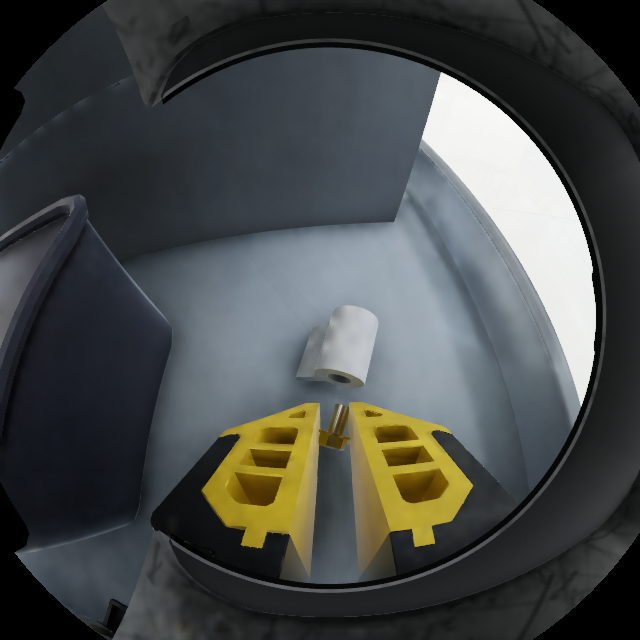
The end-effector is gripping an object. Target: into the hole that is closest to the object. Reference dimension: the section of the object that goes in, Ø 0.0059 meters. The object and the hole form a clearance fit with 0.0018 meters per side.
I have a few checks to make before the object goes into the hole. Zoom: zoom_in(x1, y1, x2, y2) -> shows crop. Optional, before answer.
zoom_in(290, 370, 410, 490)
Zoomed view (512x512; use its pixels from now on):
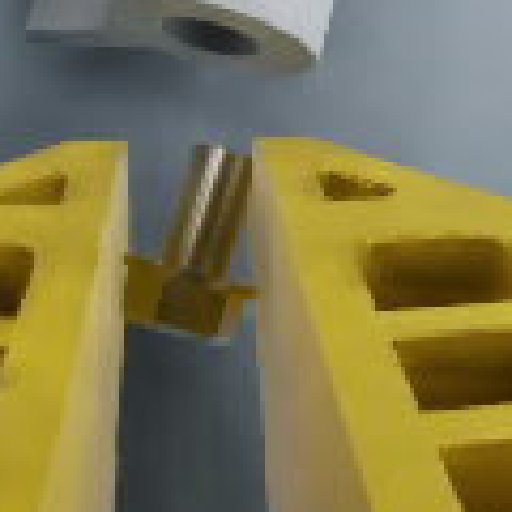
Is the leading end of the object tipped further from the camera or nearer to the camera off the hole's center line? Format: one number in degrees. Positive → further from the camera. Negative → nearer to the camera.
-5
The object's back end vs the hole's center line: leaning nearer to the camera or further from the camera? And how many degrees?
Further, 5°
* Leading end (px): [225, 153]
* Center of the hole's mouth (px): [209, 37]
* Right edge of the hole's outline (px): [261, 51]
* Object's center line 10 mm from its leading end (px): [195, 260]
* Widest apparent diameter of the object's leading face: 67 px
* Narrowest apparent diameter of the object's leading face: 6 px
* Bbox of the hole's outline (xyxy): [159, 17, 260, 56]
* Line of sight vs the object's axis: 85°
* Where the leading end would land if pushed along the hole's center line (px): [252, 54]
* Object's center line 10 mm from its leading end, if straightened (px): [195, 259]
